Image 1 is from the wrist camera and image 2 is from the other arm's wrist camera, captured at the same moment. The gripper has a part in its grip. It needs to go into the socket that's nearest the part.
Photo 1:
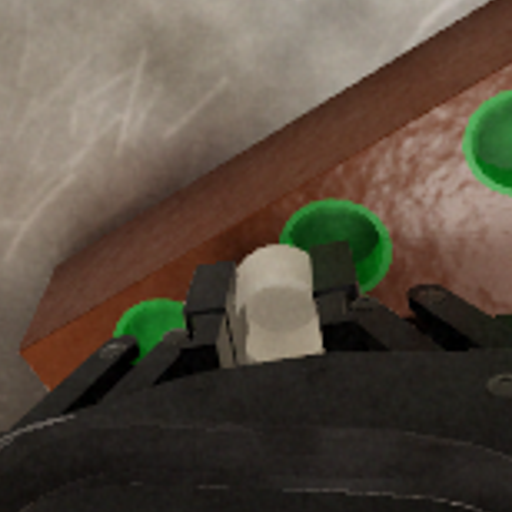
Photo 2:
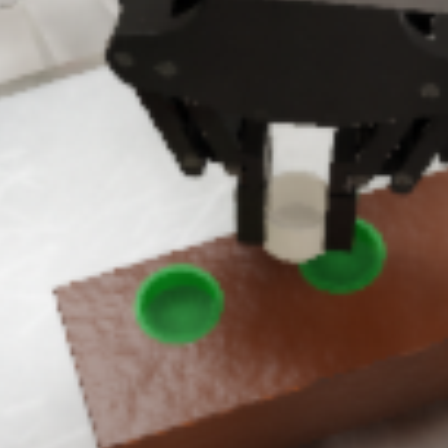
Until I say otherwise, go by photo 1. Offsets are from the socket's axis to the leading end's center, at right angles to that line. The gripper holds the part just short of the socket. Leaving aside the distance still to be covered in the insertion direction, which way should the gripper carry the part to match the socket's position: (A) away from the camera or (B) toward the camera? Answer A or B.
B
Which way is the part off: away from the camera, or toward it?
away
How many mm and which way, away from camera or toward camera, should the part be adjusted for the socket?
2.4 mm toward the camera.
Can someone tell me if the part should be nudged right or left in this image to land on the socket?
It should be nudged right.
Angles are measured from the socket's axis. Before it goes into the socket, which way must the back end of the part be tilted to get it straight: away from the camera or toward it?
The back end must be tilted 7° away from the camera.
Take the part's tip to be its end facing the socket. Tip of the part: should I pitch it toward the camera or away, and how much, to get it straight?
Toward, 7°
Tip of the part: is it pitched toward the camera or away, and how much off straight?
Away, 7°
